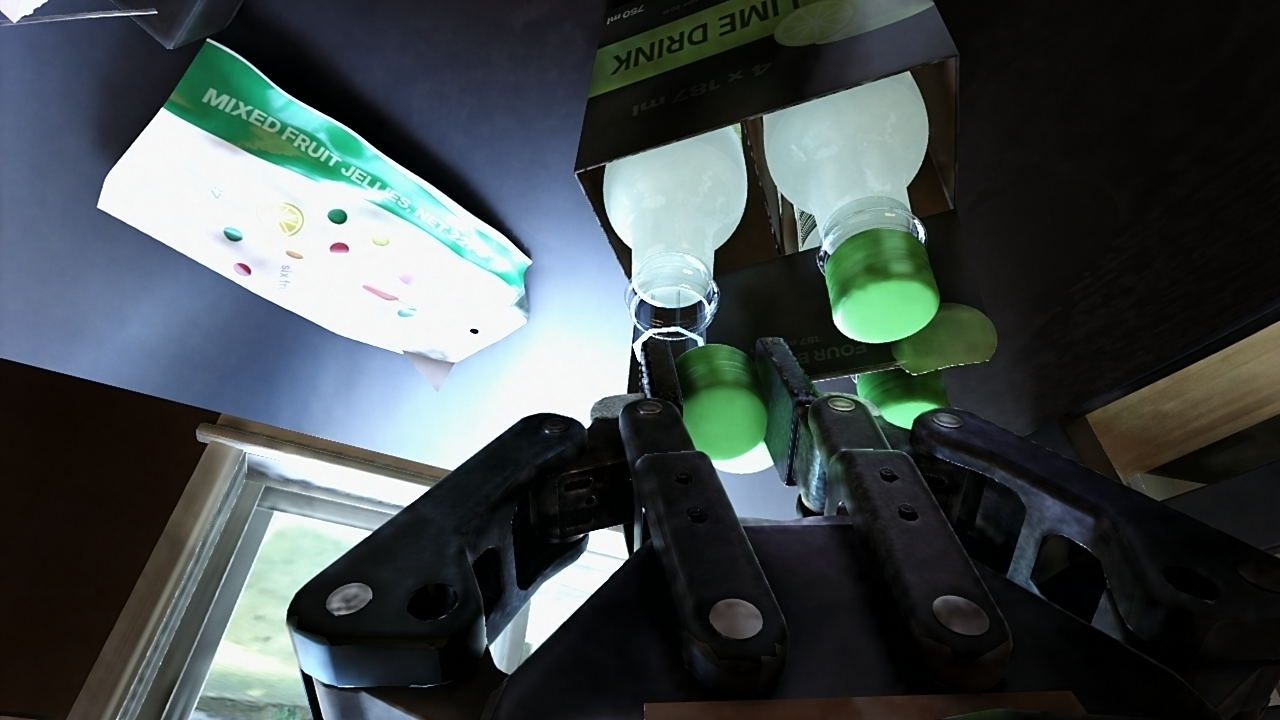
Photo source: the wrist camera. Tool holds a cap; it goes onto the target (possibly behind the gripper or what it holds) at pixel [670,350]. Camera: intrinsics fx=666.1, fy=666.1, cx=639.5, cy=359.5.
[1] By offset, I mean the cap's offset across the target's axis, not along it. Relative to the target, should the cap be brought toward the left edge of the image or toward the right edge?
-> It should be brought toward the left edge.

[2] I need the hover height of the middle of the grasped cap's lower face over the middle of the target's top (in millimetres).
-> 12.0

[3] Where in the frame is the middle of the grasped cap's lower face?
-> (710, 383)

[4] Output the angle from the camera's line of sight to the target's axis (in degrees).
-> 51

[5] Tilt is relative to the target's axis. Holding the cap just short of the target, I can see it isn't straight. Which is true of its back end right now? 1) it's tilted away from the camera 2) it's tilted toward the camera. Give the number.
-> 2

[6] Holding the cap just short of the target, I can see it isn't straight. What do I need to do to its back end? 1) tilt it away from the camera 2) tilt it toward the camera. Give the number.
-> 1

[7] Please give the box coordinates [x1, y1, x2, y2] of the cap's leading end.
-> [662, 341, 758, 423]

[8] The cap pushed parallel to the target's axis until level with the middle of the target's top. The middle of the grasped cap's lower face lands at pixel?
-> (709, 348)

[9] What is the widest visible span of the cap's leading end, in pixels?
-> 97

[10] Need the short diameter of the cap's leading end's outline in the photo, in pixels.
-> 80

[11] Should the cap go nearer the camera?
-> No

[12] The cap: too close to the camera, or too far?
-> Too close
